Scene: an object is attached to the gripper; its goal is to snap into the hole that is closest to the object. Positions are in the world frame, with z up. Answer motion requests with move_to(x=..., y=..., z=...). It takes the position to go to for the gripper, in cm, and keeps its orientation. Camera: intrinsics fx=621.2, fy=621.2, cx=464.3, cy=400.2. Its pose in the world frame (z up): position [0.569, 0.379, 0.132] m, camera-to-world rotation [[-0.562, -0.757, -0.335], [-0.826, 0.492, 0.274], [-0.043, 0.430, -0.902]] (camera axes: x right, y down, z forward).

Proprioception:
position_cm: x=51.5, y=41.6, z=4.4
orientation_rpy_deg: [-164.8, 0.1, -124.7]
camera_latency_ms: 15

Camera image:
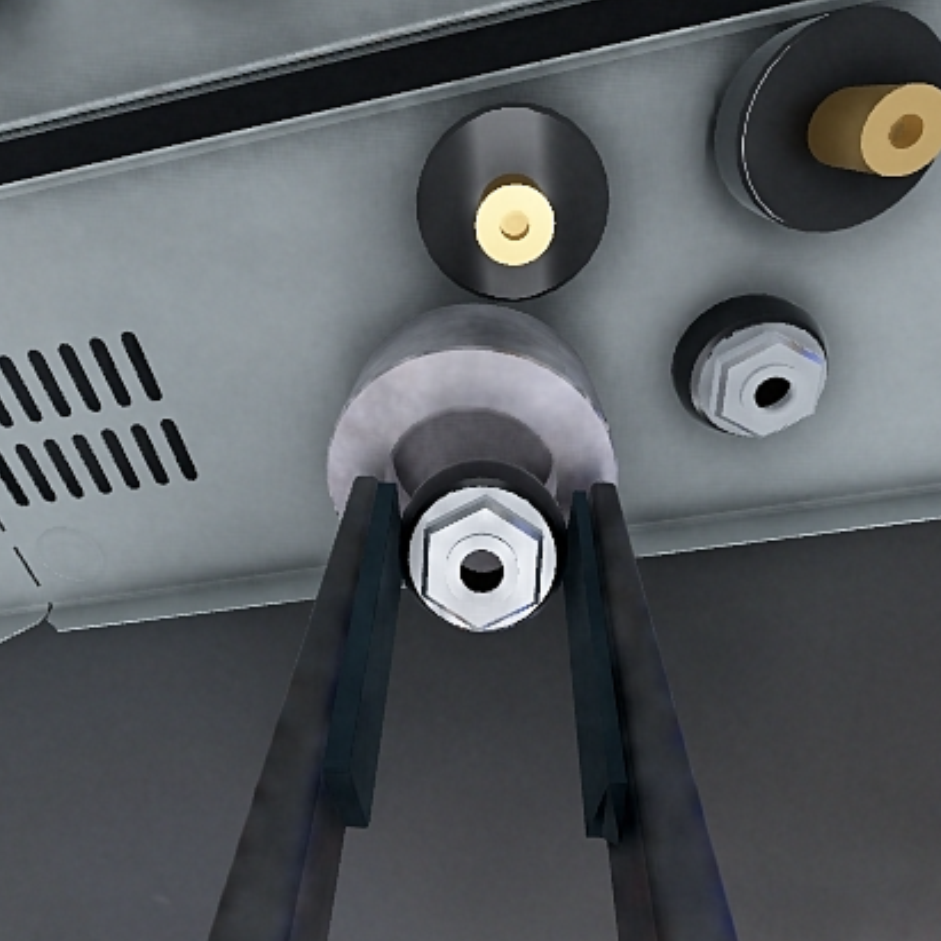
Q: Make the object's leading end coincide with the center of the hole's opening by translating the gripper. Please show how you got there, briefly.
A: Now at x=51.5, y=41.6, z=4.4
Move by x=0.6, y=-0.1, z=-0.9
x: 51.5 + 0.6 = 52.1
y: 41.6 - 0.1 = 41.5
z: 4.4 - 0.9 = 3.5
Final answer: move_to(x=52.1, y=41.5, z=3.5)
